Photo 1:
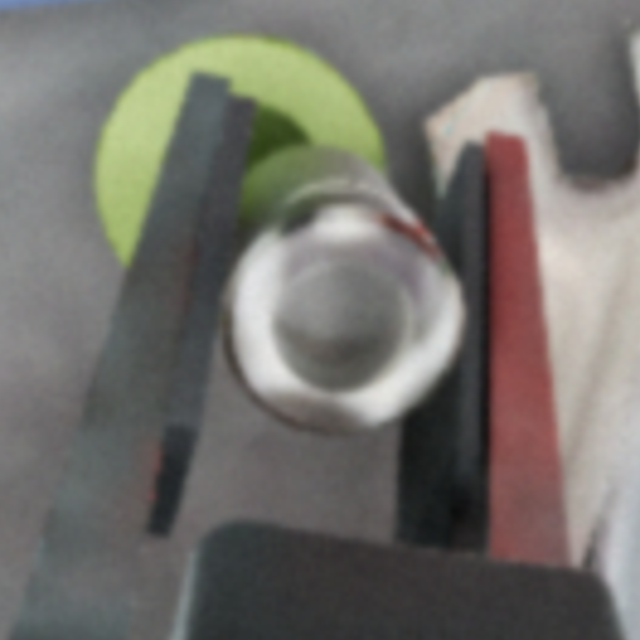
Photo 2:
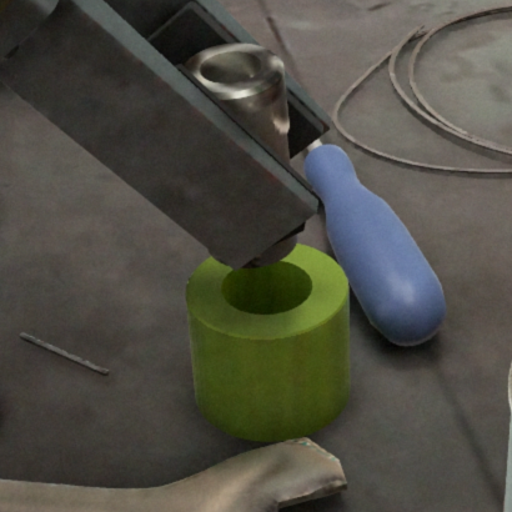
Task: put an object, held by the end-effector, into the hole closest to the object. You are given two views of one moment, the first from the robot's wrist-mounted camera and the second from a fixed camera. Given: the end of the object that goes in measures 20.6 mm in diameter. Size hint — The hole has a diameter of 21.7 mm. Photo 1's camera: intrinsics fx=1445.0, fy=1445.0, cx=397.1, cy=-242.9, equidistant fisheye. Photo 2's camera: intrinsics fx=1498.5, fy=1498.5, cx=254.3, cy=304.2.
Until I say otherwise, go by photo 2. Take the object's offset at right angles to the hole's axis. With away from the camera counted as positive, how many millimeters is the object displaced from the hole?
-9.2 mm

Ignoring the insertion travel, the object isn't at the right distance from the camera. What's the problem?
It's too close to the camera.

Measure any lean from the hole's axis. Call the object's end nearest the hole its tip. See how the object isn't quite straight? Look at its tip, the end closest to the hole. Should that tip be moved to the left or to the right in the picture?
Left

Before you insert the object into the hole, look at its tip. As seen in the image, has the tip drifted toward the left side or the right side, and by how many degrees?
The right side, 3 degrees

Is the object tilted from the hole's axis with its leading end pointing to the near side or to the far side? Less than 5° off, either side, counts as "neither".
neither

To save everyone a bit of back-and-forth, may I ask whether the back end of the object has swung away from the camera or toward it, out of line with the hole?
Toward
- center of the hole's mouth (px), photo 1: [240, 181]
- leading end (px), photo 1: [314, 227]
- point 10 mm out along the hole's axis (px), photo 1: [238, 190]
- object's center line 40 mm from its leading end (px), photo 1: [344, 312]
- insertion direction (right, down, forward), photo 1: [-0.09, 0.17, 0.98]
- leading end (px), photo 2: [252, 240]
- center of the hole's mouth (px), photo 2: [266, 286]
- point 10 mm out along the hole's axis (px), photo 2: [264, 251]
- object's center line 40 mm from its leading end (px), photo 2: [233, 84]
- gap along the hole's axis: 19.9 mm
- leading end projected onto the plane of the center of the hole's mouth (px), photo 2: [256, 311]
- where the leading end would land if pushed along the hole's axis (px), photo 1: [309, 204]
